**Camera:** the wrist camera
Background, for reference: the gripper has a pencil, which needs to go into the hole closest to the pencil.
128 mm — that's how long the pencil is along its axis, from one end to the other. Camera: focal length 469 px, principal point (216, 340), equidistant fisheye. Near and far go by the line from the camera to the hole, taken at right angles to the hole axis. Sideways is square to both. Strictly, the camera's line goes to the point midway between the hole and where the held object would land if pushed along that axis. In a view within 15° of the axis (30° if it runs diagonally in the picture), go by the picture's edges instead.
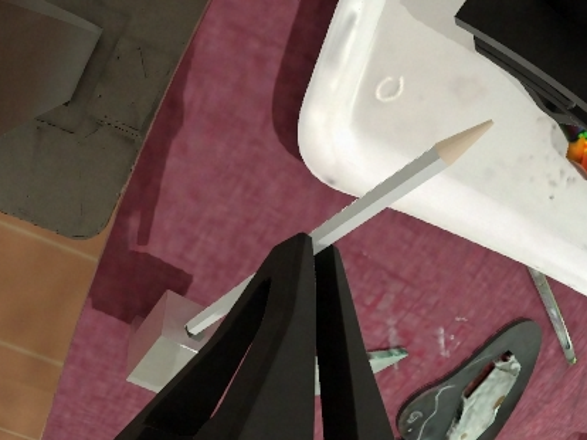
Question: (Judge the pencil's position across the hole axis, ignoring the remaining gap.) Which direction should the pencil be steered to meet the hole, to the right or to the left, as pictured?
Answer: It should be steered to the right.
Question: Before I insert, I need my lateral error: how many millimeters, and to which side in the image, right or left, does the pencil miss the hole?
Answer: 2 mm, left
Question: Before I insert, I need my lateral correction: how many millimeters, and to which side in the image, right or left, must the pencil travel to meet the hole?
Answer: 2 mm, right
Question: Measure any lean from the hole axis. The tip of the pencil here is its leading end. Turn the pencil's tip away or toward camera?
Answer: toward
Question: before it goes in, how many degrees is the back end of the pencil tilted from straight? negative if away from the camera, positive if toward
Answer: +17°
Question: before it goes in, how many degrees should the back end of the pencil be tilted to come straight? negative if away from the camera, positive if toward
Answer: -17°
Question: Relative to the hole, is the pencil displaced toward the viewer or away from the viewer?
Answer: Toward the viewer
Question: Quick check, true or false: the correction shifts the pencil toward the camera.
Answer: False
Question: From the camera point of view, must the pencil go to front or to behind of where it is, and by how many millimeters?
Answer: To behind, 8 mm
